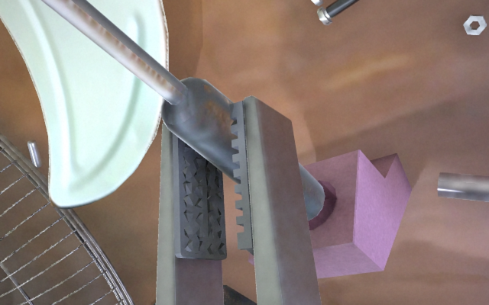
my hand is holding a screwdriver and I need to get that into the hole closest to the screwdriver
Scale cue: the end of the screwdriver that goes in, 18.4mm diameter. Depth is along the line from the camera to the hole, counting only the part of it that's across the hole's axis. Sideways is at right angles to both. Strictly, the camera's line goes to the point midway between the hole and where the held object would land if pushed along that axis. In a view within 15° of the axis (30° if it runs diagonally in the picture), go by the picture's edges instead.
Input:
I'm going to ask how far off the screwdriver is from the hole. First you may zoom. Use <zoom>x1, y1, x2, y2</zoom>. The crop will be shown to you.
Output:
<zoom>250, 160, 360, 270</zoom>
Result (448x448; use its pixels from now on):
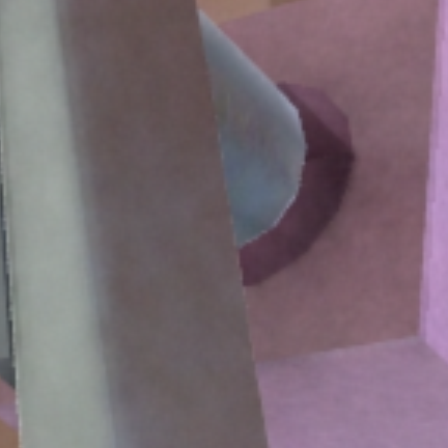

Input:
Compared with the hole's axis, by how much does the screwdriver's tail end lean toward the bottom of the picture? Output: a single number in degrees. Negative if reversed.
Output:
2
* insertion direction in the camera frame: [0.62, 0.56, 0.55]
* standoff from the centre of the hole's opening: 0.0032 m
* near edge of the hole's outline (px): (314, 244)
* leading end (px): (229, 173)
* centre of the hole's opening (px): (248, 184)
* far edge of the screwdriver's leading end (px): (176, 124)

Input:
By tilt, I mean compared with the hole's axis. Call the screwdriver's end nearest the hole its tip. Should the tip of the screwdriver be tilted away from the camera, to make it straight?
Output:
No

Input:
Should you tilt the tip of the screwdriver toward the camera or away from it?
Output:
toward
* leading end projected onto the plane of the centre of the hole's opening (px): (248, 190)
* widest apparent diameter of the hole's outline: 237 px
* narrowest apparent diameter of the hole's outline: 166 px
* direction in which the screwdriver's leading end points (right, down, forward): [0.52, 0.42, 0.74]
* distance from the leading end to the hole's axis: 0.0007 m
